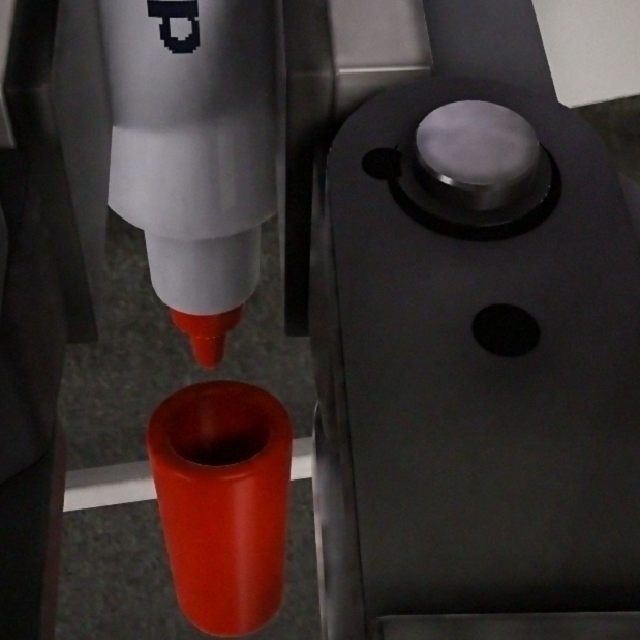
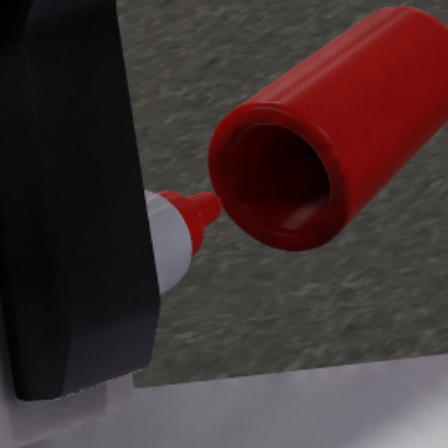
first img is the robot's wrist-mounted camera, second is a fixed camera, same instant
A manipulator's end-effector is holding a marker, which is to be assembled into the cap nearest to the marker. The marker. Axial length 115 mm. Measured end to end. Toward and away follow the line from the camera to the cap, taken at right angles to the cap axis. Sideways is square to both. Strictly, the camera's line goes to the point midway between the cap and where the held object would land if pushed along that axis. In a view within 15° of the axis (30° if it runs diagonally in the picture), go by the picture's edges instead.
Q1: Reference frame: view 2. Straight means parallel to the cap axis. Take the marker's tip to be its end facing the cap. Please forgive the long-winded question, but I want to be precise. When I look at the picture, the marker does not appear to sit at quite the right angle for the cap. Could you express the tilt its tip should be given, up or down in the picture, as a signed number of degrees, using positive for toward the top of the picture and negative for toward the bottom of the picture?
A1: +7°
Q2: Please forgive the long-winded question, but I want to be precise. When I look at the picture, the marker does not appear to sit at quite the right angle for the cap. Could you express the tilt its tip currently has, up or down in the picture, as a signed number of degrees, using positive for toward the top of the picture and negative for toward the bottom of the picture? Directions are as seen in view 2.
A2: -7°
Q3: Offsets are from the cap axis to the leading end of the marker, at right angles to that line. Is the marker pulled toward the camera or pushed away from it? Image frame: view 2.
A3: pulled
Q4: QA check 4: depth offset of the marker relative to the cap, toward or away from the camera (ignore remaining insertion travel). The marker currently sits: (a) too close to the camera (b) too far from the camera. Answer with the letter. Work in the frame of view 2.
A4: a
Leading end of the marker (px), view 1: (210, 369)
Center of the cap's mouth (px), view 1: (218, 424)
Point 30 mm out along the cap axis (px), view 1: (201, 185)
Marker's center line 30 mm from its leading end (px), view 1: (196, 122)
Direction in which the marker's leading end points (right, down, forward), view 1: [0.04, 0.72, 0.70]
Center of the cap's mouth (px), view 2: (275, 180)
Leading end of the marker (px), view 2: (220, 199)
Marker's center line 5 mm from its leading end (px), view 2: (191, 215)
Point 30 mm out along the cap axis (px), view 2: (119, 314)
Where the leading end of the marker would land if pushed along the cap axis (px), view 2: (271, 155)
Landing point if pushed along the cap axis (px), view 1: (215, 441)
